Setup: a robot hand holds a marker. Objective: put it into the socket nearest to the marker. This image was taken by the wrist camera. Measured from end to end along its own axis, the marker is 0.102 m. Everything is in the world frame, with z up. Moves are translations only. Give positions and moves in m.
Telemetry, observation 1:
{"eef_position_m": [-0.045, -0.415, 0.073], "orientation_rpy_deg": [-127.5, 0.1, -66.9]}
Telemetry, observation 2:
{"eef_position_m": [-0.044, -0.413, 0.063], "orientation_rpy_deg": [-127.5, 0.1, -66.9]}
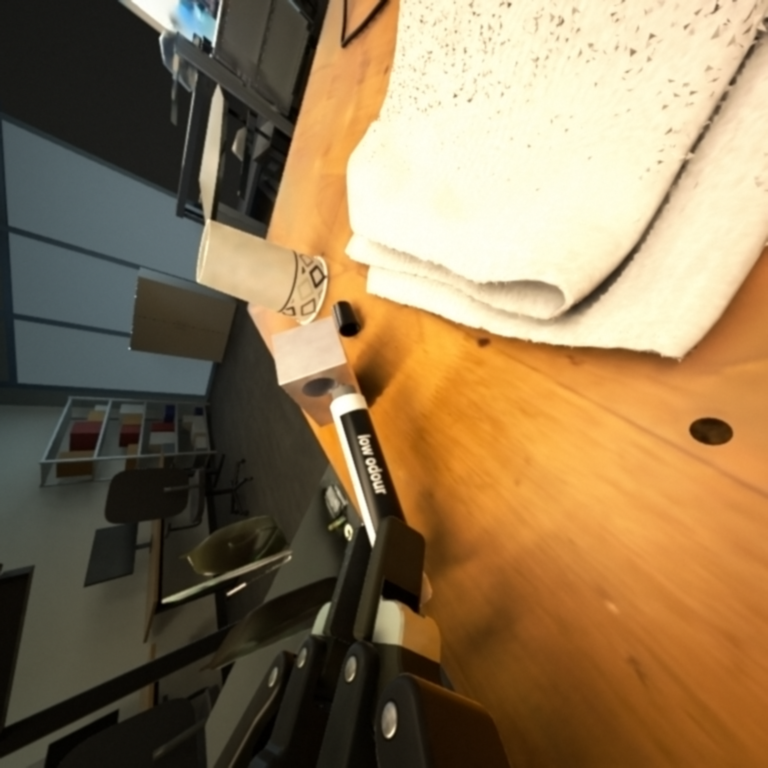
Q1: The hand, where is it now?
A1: [-0.044, -0.413, 0.063]
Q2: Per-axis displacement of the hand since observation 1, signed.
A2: [0.001, 0.002, -0.010]
